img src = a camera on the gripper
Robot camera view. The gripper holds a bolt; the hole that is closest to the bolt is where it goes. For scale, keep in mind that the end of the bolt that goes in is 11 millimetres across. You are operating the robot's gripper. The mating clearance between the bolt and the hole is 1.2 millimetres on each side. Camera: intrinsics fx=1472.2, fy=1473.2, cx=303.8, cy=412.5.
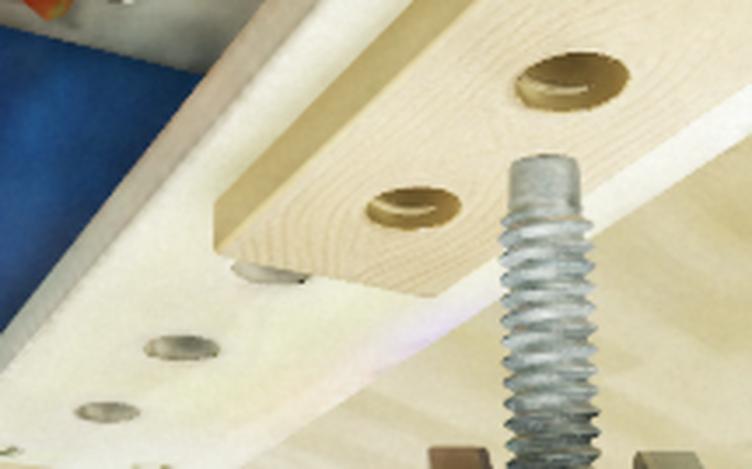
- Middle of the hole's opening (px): (572, 84)
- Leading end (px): (543, 160)
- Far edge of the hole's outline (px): (574, 113)
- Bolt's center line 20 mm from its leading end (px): (549, 328)
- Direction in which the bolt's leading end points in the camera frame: [-0.02, -1.00, 0.08]
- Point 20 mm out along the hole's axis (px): (586, 234)
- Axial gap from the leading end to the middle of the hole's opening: 10.2 mm
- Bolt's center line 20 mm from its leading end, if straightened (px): (556, 316)
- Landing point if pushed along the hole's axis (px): (537, 86)

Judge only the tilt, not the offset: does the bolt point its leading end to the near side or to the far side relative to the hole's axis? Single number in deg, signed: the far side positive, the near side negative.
-15

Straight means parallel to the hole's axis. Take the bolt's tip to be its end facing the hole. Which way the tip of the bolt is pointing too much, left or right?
It points too much to the right.

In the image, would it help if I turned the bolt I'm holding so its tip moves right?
No
